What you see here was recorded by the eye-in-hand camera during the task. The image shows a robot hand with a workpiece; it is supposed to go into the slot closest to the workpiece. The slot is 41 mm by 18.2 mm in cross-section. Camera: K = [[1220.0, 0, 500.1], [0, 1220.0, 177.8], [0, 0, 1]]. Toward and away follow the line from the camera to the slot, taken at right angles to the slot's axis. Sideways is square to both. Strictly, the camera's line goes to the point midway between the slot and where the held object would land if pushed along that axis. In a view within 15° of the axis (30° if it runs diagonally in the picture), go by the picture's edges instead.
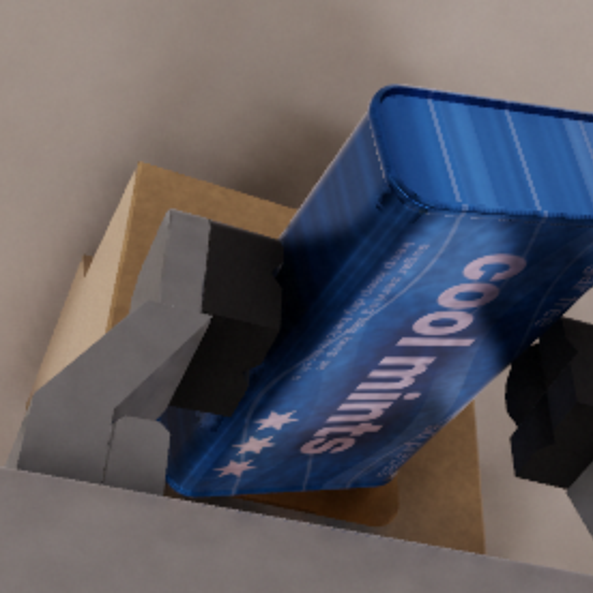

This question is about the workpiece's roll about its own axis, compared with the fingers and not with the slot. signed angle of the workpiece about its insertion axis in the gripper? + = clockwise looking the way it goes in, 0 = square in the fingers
-15.3°
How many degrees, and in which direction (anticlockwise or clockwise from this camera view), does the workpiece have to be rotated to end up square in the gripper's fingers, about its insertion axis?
15.3°, clockwise
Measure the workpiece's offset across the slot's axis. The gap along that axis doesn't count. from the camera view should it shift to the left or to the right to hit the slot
to the right
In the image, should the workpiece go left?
No
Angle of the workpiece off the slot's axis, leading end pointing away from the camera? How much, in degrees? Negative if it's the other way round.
+5.7
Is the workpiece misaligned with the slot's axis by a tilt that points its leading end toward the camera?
No
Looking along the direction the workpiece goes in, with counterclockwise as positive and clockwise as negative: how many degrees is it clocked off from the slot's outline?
15.7°
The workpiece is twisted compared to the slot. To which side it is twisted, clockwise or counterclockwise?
Counterclockwise
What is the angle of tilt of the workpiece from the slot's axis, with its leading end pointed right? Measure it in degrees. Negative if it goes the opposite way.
-3.4
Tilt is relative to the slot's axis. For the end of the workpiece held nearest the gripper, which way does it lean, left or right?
right
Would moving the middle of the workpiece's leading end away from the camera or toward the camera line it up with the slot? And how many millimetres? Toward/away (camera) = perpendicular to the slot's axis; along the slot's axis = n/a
0.2 mm toward
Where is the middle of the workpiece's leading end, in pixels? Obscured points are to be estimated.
(280, 442)
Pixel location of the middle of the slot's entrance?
(282, 457)
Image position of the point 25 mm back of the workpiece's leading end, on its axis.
(344, 368)
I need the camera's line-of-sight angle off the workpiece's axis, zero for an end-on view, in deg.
33.4
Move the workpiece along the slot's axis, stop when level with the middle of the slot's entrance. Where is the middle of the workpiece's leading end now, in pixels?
(274, 449)
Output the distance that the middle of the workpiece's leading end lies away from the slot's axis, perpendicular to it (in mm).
1.7
